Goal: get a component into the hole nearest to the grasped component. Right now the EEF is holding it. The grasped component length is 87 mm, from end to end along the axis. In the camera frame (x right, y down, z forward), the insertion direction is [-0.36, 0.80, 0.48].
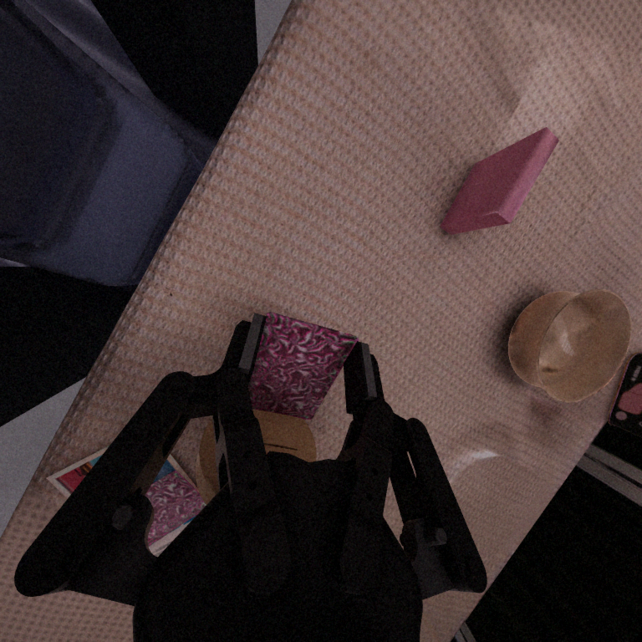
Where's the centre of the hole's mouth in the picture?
(262, 443)
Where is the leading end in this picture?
(275, 413)
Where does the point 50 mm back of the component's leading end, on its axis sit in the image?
(296, 368)
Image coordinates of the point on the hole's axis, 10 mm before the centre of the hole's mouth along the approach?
(266, 436)
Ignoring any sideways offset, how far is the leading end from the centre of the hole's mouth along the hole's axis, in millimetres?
33.1 mm
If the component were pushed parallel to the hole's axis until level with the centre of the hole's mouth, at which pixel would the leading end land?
(264, 438)
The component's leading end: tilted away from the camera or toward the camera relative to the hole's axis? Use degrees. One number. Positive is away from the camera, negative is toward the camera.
3
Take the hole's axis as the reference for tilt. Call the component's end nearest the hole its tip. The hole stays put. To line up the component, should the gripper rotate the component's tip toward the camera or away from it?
Rotate the tip 3° toward the camera.
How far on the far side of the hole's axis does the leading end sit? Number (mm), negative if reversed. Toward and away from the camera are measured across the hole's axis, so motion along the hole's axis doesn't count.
4.5
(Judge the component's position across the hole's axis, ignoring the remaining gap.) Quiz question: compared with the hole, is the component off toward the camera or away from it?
Away from it
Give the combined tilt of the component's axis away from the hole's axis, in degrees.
3°
